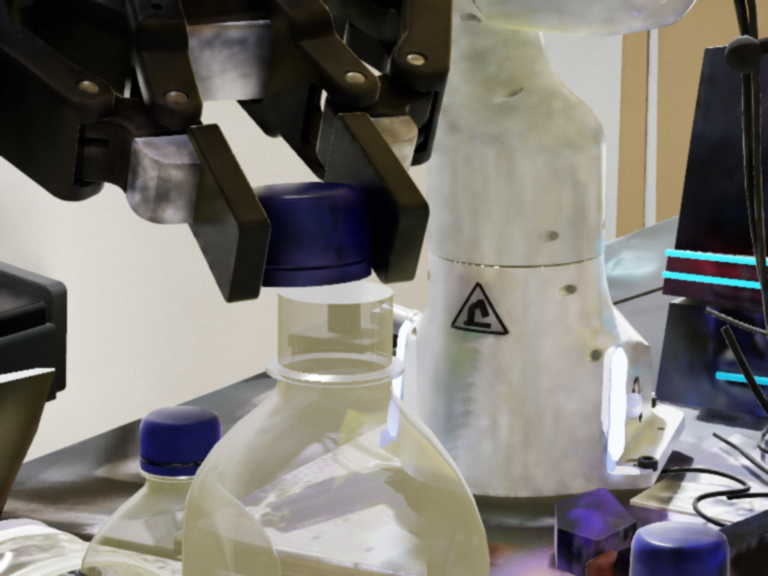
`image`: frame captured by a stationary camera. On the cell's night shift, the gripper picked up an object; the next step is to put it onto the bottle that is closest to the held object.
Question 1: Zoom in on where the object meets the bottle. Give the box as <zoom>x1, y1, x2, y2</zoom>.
<zoom>160, 90, 490, 420</zoom>
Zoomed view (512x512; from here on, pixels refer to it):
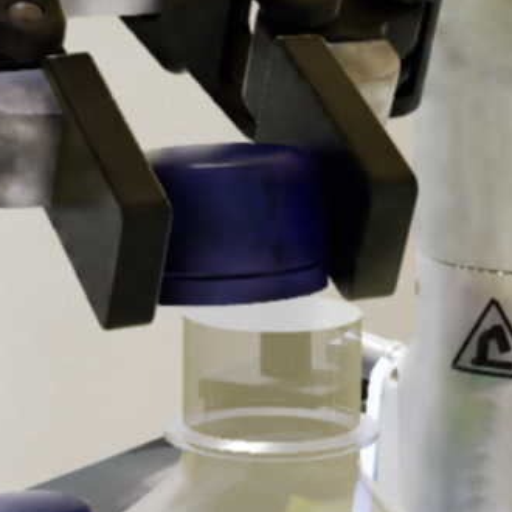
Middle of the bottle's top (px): (272, 311)
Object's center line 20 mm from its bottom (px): (213, 149)
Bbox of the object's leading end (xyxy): [113, 272, 328, 307]
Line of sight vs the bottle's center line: 78 degrees
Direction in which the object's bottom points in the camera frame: [0.05, 0.99, 0.16]
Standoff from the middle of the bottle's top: 5.0 mm
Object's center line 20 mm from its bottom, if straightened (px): (220, 150)
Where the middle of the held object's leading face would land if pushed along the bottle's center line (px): (221, 323)
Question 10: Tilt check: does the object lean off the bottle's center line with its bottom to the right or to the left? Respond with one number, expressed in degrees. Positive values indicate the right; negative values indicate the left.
3
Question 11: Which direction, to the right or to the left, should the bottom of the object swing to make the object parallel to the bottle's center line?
Left
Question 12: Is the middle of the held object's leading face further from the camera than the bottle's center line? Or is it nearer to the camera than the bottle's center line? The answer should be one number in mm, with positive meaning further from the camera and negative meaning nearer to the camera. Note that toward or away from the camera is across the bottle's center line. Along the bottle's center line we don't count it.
-8.2
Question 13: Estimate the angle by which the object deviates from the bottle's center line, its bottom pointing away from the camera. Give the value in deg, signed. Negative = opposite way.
-3
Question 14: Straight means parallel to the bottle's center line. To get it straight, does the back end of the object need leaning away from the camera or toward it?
Toward the camera
